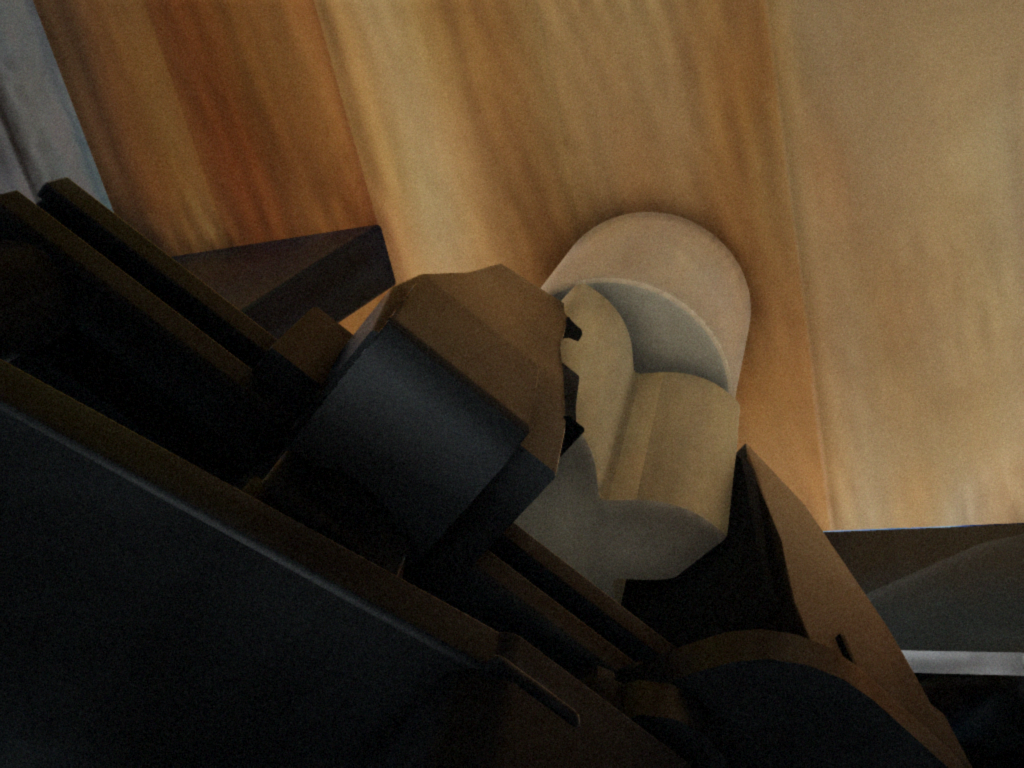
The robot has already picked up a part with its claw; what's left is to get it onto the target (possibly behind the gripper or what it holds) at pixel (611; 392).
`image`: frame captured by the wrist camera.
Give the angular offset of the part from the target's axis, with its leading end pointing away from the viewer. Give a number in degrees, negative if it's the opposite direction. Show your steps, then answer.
Leading end at x=599, y=409
20 mm back along its center line: x=568, y=508
If it were straight, that would be at x=559, y=494
The difference has a component of 8.9 px away from the viewer
At about 8.06 px/mm, that's 8.9 / 8.06 = 1.1 mm
Its back end leans asin(1.1 / 20) = 3° that way, so its leading end points toward the viewer
Answer: -3

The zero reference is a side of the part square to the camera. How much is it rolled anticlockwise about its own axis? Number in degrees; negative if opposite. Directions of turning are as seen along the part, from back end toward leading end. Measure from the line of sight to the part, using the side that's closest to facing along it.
-23

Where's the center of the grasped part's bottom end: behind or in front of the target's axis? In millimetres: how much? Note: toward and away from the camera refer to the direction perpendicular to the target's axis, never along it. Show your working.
Leading end at x=599, y=409, target at x=611, y=392
Gap along the axis ≈ 1.8 mm
Pushed straight on, it lands at x=602, y=402
Its miss has a component of 13.6 px away from the viewer
Scale that way ≈ 7.3 px/mm
Offset = 13.6 / 7.3 = 1.9 mm
Answer: behind, 1.9 mm

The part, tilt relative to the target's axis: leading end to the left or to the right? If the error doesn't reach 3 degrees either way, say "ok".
left

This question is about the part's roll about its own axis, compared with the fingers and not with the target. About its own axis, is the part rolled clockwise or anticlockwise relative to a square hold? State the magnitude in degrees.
anticlockwise, 2 degrees

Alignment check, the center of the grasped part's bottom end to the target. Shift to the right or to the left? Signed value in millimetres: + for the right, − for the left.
+0.4
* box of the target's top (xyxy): [498, 277, 733, 494]
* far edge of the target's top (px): x=569, y=483
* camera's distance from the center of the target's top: 11.9 cm
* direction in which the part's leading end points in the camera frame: [0.23, -0.49, 0.84]
